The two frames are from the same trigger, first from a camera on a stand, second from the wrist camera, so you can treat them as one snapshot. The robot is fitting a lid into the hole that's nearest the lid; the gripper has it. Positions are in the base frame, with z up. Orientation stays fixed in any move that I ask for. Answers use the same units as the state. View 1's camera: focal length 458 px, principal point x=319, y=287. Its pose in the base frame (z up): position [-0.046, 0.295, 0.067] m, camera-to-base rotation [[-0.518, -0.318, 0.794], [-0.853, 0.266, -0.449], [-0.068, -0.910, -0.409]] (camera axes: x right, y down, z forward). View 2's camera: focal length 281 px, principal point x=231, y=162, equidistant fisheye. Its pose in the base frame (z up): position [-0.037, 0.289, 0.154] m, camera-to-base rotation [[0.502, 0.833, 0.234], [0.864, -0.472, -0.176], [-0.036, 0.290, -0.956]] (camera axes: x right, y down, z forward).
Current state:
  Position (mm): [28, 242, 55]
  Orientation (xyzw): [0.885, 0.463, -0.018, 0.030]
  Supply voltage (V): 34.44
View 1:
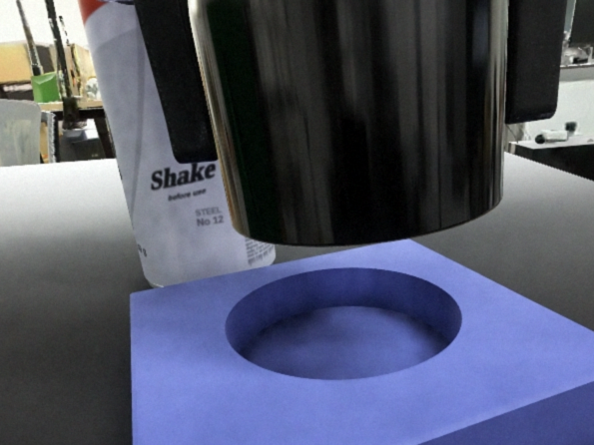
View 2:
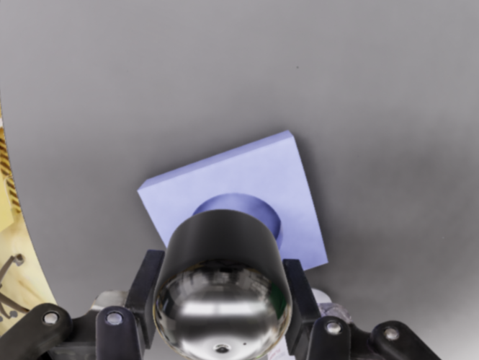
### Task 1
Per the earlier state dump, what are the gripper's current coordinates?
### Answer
[28, 242, 55]

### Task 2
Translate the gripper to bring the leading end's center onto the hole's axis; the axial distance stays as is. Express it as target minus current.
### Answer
[7, 2, 0]
